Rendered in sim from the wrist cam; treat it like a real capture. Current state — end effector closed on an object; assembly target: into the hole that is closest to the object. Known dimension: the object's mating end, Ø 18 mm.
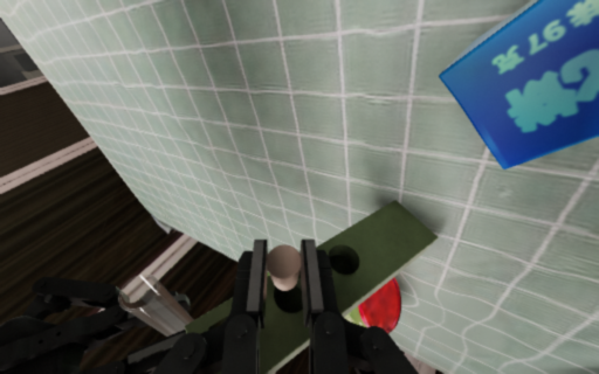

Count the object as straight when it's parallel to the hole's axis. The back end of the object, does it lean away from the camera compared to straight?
No
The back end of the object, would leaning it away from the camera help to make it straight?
Yes
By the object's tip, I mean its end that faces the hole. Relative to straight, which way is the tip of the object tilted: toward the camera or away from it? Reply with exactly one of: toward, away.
away
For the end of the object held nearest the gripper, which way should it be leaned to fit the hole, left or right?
right
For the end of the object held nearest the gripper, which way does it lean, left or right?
left
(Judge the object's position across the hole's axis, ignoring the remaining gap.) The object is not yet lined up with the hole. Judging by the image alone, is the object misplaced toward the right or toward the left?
Toward the left
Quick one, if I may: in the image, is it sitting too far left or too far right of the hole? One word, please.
left
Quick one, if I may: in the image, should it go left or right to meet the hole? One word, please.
right
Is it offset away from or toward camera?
Away
